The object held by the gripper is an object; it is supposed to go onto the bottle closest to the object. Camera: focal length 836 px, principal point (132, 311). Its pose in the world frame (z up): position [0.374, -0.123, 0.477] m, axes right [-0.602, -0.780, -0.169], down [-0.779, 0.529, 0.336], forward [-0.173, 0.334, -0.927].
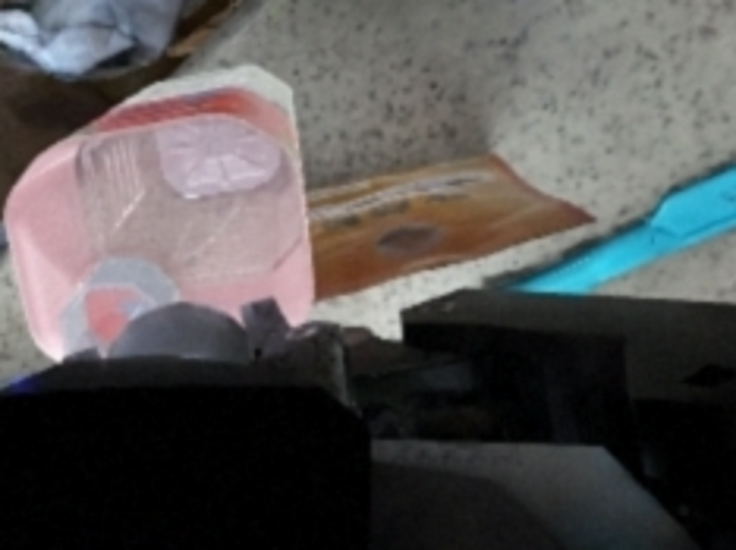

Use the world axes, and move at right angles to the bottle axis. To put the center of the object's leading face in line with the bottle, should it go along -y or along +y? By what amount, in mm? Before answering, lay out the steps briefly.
Move right ≈ -16.8 mm, along [-0.84, -0.54, 0.00]
Move to the far side ≈ 4.9 mm, along [-0.54, 0.84, 0.00]
y: -16.8 × -0.54 + 4.9 × 0.84 = 13.2 mm
Final answer: +y, 13.2 mm

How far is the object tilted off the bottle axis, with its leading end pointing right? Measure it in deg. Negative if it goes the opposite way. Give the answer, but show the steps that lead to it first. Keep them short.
Leading end at (182, 375)
10 mm back along its center line: (184, 396)
If it were straight, that would be at (176, 396)
The difference has a component of 7.5 px right
At about 5.11 px/mm, that's 7.5 / 5.11 = 1.5 mm
Its rear end leans asin(1.5 / 10) = 9° that way, so its leading end points left
Final answer: -9

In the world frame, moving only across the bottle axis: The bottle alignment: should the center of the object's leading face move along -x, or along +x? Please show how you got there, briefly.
Move right ≈ -16.8 mm, along [-0.84, -0.54, 0.00]
Move to the far side ≈ 4.9 mm, along [-0.54, 0.84, 0.00]
x: -16.8 × -0.84 + 4.9 × -0.54 = 11.5 mm
Final answer: +x

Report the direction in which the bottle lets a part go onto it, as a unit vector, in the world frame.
[0.00, 0.00, -1.00]

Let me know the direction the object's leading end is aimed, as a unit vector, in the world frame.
[0.09, 0.12, -0.99]

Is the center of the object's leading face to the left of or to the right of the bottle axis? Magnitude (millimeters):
Right, 16.8 mm

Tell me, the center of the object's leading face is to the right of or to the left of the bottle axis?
Right

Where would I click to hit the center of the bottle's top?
(114, 335)

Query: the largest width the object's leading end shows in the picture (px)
158 px

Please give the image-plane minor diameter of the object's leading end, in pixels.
143 px

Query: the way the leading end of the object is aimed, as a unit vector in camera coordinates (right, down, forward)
[0.01, -0.34, 0.94]

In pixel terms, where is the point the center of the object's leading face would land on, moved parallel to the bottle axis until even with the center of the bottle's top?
(190, 344)

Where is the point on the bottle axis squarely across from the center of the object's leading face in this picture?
(99, 365)
